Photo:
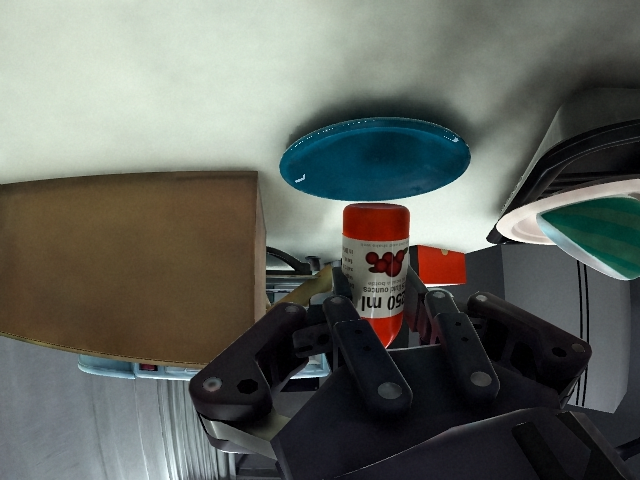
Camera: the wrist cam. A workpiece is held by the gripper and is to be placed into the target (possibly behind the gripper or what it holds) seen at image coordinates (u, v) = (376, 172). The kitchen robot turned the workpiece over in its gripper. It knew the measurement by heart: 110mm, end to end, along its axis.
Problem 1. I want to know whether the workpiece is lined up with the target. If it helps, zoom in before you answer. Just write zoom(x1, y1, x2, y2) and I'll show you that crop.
zoom(190, 20, 570, 400)
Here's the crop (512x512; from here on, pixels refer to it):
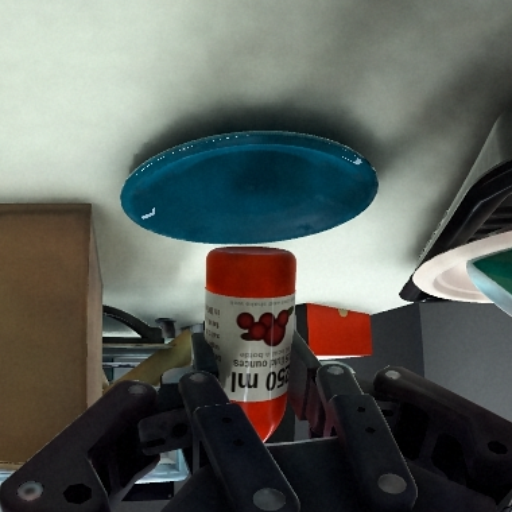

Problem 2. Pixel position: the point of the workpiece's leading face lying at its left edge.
(208, 248)

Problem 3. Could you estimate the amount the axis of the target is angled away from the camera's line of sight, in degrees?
67.0°

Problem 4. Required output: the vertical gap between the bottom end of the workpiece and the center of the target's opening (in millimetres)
17.5 mm

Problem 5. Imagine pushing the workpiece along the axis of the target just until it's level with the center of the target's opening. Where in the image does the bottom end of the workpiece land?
(248, 205)

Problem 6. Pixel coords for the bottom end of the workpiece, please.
(251, 249)

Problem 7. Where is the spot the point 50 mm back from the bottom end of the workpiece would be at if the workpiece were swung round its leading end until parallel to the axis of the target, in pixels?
(257, 387)

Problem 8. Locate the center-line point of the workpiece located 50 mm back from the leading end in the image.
(246, 375)

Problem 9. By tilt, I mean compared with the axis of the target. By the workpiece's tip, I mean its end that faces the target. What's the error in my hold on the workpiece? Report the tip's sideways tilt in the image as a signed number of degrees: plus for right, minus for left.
5.0°

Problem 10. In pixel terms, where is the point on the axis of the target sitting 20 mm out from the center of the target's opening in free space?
(254, 256)

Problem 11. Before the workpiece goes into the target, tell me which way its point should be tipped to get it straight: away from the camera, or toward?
Away

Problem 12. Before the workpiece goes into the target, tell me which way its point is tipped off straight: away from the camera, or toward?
Toward

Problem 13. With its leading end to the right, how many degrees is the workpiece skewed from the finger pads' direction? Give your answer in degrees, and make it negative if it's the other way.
+0.9

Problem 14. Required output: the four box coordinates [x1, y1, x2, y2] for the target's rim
[134, 146, 365, 242]

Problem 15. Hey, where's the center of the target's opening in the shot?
(250, 206)
